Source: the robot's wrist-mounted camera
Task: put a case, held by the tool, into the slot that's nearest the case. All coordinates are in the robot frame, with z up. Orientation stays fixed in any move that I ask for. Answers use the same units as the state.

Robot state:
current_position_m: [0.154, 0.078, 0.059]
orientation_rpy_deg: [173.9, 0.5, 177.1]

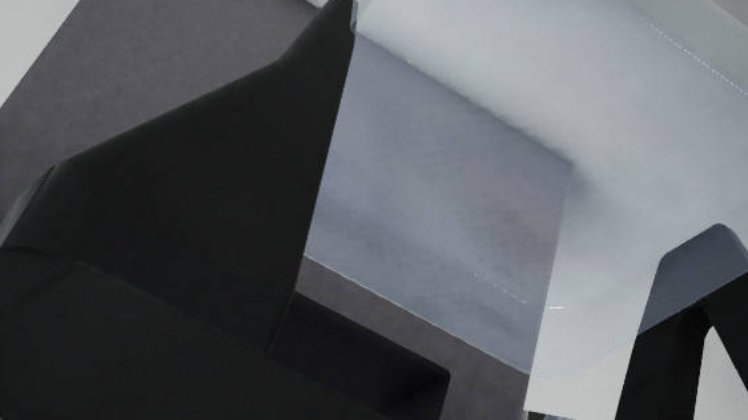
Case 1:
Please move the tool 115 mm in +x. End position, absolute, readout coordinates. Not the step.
[0.269, 0.078, 0.059]
